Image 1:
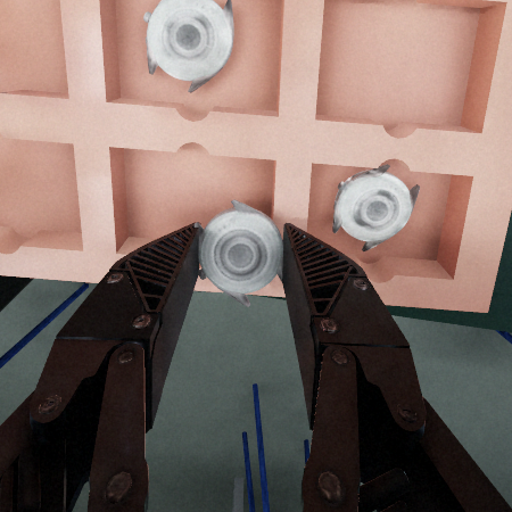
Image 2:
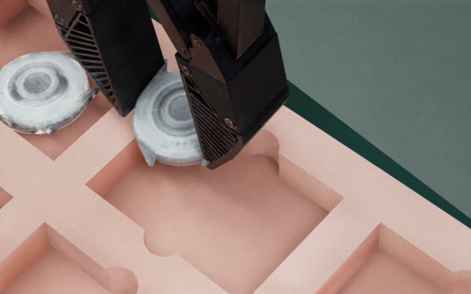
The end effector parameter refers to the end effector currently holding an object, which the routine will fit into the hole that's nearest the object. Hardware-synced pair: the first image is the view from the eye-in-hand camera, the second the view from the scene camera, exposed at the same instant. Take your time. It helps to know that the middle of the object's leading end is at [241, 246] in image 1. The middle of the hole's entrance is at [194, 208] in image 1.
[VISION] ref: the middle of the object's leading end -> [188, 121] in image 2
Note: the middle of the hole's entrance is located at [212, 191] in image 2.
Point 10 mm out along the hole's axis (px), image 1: [190, 218]
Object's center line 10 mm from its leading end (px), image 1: [240, 255]
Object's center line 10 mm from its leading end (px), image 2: [183, 108]
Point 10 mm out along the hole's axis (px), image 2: [211, 175]
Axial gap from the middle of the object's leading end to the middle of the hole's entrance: 8.0 mm
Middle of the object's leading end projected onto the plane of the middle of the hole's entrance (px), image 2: [189, 134]
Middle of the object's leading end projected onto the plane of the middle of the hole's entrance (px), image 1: [242, 236]

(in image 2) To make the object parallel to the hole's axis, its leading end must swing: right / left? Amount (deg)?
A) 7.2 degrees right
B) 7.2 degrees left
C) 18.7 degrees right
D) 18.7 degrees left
B

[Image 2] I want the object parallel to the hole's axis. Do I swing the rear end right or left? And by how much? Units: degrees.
7.2 degrees right

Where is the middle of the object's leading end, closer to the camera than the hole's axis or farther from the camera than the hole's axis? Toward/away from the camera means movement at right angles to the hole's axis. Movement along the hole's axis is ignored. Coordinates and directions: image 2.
Farther

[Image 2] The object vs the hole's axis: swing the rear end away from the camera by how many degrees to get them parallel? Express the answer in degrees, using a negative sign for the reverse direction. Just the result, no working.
+7.4

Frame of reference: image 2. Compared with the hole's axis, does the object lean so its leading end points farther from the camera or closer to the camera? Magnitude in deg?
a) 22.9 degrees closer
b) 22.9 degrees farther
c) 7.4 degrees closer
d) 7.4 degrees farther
d

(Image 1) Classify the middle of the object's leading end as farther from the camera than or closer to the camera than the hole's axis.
Farther

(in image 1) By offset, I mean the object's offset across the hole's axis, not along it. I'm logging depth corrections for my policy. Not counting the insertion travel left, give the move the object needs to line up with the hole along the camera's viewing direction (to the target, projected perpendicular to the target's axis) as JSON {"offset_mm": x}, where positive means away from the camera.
{"offset_mm": -10.6}

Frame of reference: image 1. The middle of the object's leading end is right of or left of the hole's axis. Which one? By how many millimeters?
28.0 mm right
